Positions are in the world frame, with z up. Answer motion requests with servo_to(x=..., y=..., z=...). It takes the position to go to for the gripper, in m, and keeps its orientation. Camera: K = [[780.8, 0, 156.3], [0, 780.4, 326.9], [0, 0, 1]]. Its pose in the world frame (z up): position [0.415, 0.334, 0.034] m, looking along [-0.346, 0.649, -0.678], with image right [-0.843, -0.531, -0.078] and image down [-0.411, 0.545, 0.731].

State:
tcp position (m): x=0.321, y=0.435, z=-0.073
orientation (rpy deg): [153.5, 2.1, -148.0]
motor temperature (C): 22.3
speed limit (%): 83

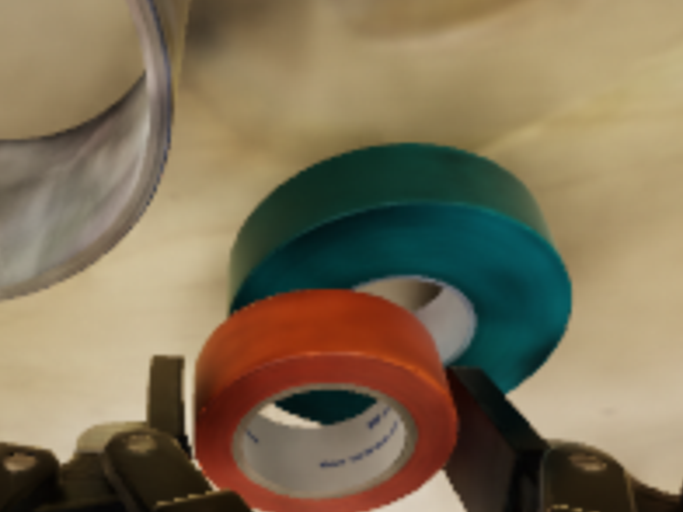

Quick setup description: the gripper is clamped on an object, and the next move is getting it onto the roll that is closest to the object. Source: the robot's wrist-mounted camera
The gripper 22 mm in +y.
servo_to(x=0.321, y=0.457, z=-0.073)
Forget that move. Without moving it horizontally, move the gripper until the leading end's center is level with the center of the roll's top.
servo_to(x=0.321, y=0.435, z=-0.081)
